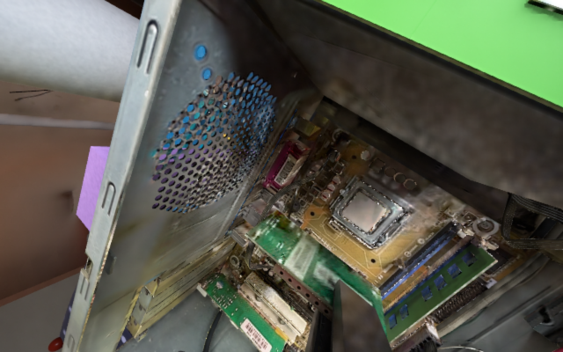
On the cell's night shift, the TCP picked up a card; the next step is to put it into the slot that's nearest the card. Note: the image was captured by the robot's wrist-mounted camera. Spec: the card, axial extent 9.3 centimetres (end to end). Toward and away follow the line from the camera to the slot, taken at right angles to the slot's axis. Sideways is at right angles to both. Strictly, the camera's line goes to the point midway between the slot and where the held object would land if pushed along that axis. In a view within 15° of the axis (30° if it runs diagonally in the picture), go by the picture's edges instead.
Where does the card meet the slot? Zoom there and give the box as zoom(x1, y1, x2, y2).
zoom(100, 122, 330, 352)
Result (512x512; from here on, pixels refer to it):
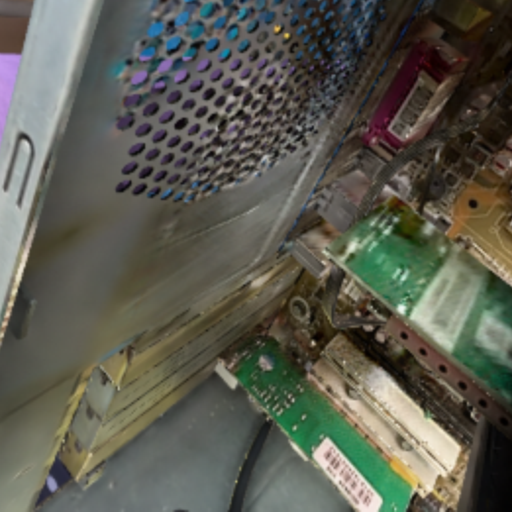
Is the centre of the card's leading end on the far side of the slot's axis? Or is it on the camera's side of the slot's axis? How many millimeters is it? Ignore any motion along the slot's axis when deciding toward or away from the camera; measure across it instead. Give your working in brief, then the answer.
Leading end at (357, 226), slot at (224, 122)
Gap along the axis ≈ 61.7 mm
Pushed straight in, it lands at (227, 114)
Its miss has a component of 2.9 px towards the camera
Scale that way ≈ 1.57 px/mm
Offset = 2.9 / 1.57 = 1.8 mm
=> camera's side, 1.8 mm
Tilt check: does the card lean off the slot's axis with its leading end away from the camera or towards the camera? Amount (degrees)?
towards, 2°
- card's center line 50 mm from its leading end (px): (488, 334)
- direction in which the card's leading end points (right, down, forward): [-0.79, -0.57, 0.22]
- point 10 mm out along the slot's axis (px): (243, 138)
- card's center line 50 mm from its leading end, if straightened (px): (486, 338)
